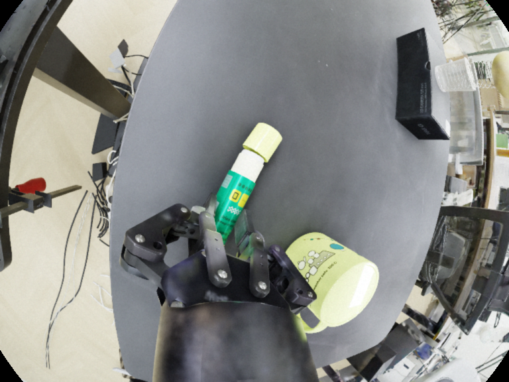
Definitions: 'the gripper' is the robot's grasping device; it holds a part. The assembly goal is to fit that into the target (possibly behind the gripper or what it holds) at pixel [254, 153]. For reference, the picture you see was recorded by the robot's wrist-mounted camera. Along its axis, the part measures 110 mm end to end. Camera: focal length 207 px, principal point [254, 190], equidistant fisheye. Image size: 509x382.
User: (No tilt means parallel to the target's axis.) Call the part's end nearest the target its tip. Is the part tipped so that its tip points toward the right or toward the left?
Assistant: Its tip points toward the left.
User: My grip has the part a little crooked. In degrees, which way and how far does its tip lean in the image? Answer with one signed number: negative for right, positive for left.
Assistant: 6.1°
